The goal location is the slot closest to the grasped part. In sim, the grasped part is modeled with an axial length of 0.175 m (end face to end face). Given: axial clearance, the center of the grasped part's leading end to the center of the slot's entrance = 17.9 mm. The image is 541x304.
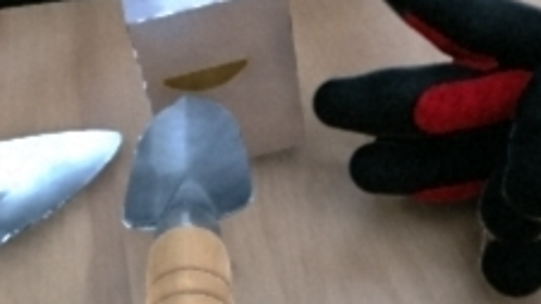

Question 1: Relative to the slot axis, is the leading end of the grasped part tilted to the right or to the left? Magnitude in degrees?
right, 5°
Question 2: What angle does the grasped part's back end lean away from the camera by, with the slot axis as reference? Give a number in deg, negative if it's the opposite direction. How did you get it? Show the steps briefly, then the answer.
If it were straight, the grasped part would be seen about 36° from end-on
It's seen about 25° from end-on
Its back end leans 36 - 25 = 11° nearer to the camera, so its leading end points further from the camera
Answer: -11
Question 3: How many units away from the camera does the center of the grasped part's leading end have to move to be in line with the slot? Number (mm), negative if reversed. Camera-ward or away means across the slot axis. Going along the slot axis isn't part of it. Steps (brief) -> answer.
Leading end at (186, 95), slot at (207, 79)
Gap along the axis ≈ 17.9 mm
Pushed straight in, it lands at (178, 63)
Its miss has a component of 22.5 px nearer to the camera
Scale that way ≈ 2.54 px/mm
Offset = 22.5 / 2.54 = 8.9 mm
Answer: +8.9
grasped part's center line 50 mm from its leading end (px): (188, 182)
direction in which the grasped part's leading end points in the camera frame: [0.00, -0.51, 0.86]
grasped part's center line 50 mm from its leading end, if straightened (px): (214, 207)
